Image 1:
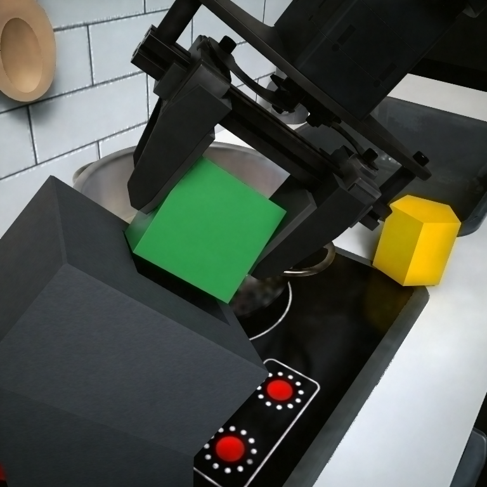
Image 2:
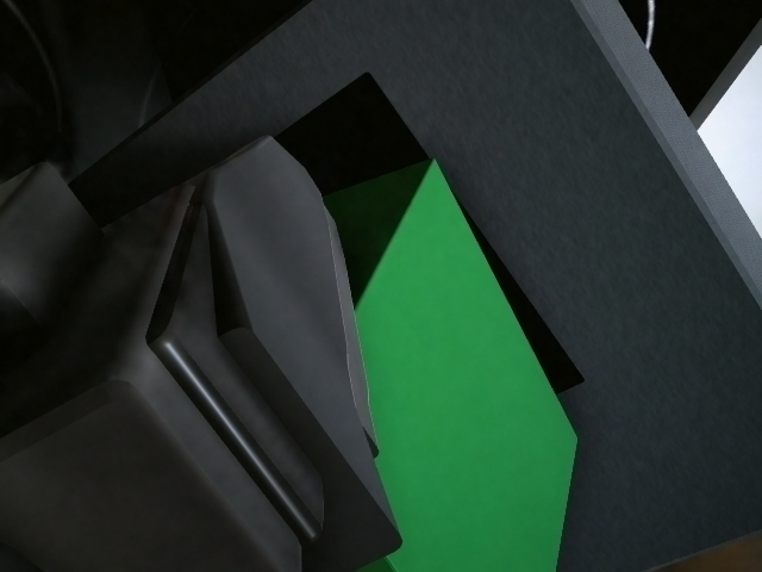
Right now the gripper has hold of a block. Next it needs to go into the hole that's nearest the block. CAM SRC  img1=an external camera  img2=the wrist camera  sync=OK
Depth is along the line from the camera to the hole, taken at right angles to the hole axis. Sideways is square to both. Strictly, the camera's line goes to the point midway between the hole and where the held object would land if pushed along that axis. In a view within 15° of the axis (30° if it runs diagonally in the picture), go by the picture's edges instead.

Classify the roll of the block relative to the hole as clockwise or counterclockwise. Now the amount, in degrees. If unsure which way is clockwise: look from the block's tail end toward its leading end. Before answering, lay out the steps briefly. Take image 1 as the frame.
Across its leading end, its midline runs from [128, 242] to [218, 291]
Matched to the hole, that would run from [129, 245] to [215, 288]
So it's rolled about 10° clockwise
So: clockwise, 10°
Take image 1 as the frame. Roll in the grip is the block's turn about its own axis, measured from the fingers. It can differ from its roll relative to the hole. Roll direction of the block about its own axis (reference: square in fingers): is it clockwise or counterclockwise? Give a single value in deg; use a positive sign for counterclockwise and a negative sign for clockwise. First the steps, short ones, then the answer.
Across its leading end, its midline runs from [128, 242] to [218, 291]
Square in the fingers, that would run from [128, 242] to [217, 290]
So it's rolled about 2° clockwise
So: -2
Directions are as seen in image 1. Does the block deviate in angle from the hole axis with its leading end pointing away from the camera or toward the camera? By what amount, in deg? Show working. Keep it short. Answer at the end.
If it were straight, the block would be seen about 75° from end-on
It's seen about 81° from end-on
Its tail end leans 81 - 75 = 6° away from the camera, so its leading end points toward the camera
So: toward, 6°
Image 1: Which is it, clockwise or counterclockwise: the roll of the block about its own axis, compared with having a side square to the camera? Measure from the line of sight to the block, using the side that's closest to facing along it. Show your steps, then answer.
Across its leading end, its midline runs from [128, 242] to [218, 291]
Square to the camera, that would run from [128, 239] to [220, 295]
So it's rolled about 18° counterclockwise
So: counterclockwise
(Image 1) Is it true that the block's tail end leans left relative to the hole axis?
yes
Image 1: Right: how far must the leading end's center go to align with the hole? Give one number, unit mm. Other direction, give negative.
2.6
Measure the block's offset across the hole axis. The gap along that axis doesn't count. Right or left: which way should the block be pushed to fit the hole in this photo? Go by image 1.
It should be pushed to the right.
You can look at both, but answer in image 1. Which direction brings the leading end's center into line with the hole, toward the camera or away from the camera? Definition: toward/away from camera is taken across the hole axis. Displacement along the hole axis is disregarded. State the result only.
away
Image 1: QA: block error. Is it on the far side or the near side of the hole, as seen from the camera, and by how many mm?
Near side, 4.5 mm
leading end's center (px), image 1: [174, 267]
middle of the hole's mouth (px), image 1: [176, 277]
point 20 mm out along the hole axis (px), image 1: [211, 235]
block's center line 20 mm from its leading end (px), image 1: [205, 219]
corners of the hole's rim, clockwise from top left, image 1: [121, 229], [205, 281], [230, 326], [137, 272]
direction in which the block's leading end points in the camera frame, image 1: [-0.54, 0.84, 0.06]
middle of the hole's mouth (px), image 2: [370, 298]
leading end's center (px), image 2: [404, 335]
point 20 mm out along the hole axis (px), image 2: [323, 395]
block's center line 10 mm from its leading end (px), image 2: [378, 394]
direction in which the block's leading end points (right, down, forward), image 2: [0.28, -0.57, 0.77]
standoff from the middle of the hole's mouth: 3.7 mm
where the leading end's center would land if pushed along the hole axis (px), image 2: [410, 319]
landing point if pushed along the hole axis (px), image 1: [168, 275]
